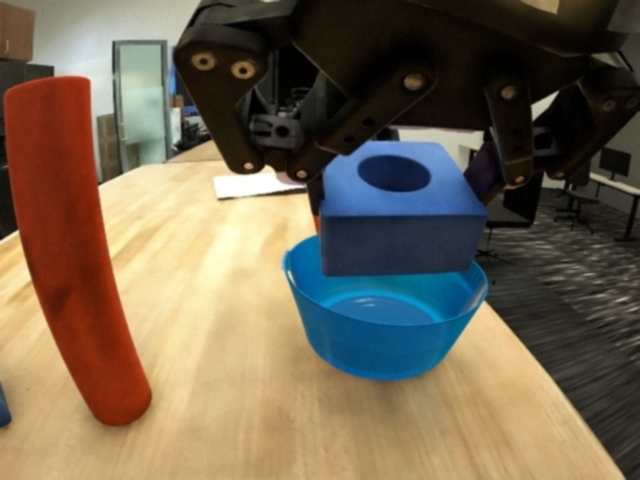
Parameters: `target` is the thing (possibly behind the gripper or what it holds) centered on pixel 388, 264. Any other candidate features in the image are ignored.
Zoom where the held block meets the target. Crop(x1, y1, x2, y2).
crop(210, 90, 600, 480)
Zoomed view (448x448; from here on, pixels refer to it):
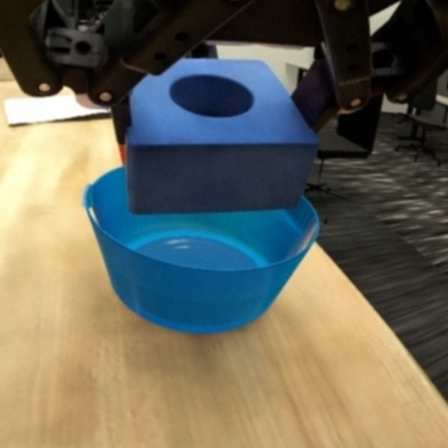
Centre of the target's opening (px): (204, 200)
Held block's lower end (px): (202, 158)
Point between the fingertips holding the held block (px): (210, 132)
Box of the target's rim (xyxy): [91, 160, 316, 269]
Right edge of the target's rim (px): (314, 212)
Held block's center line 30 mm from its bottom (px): (208, 106)
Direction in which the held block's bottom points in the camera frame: [0.02, 0.76, 0.65]
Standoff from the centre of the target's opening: 21 mm
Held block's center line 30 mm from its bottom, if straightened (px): (207, 98)
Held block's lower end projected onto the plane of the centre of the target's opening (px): (198, 196)
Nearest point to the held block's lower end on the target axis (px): (209, 161)

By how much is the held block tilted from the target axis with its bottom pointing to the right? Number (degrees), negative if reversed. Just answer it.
-1.6

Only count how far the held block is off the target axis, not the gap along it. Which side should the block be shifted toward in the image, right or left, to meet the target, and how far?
Right, 3 mm

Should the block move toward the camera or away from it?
toward

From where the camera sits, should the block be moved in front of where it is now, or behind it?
in front

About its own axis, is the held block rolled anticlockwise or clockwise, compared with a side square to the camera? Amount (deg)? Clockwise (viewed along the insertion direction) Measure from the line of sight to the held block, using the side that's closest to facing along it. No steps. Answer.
Anticlockwise, 14.0°

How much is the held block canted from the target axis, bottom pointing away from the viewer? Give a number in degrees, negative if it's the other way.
+18.2

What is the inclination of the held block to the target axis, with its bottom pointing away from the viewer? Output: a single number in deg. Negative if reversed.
+18.2
